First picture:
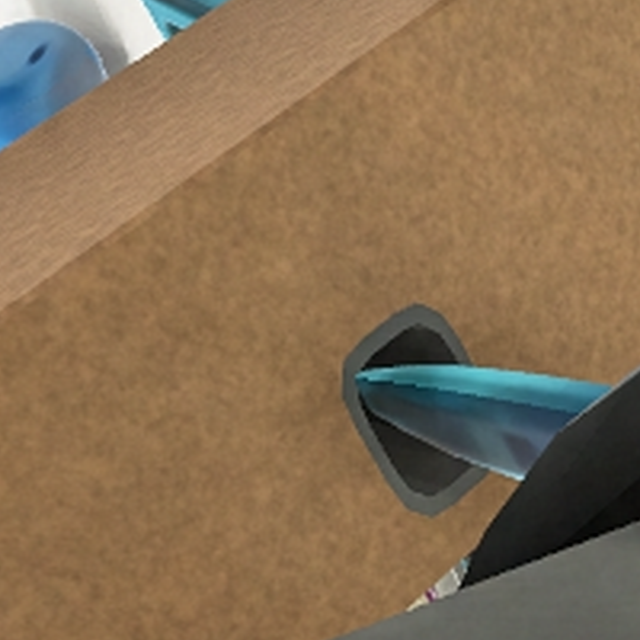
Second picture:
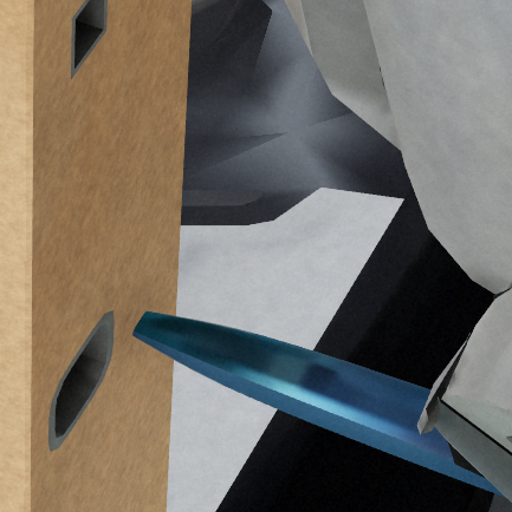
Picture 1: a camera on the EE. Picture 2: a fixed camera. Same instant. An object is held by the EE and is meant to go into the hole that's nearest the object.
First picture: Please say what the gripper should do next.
Move the object 8 mm to the far side. Then slide it straight in.
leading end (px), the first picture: x=368, y=392
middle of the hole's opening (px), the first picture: x=424, y=411
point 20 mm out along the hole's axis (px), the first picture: x=592, y=447
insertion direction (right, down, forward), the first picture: [-0.57, -0.10, 0.81]
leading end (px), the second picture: x=139, y=323
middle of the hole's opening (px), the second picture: x=81, y=380
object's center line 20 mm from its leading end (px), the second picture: x=314, y=386
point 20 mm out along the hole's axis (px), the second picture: x=255, y=444
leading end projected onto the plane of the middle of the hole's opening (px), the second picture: x=107, y=311
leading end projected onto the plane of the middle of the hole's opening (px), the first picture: x=340, y=386
